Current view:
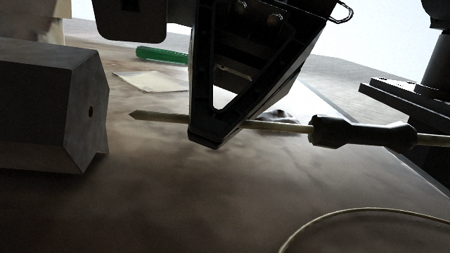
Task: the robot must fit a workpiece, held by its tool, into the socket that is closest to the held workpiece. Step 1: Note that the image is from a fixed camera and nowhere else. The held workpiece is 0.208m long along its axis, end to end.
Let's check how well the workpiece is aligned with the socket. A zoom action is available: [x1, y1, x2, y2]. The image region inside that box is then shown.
[80, 50, 200, 170]
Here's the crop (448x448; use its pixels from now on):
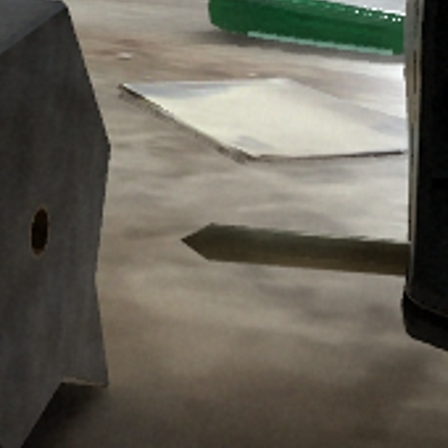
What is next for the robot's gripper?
Swing the workpiece's back end 4.5° closer to the camera, pivoting on its leading end. Shift the workpiece 1 mm down in the image and 4 mm closer to the camera. Then push it straight in.
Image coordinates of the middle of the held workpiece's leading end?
(179, 239)
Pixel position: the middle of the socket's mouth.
(40, 231)
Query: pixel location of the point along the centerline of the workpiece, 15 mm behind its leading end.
(325, 252)
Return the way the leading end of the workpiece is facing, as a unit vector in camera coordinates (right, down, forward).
[-0.98, -0.08, -0.20]
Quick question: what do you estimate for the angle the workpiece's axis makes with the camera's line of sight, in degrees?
82.1°
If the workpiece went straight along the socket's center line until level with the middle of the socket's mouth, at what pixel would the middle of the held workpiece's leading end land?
(54, 225)
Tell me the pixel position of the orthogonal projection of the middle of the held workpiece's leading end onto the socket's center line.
(170, 246)
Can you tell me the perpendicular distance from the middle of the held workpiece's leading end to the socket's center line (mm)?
4 mm
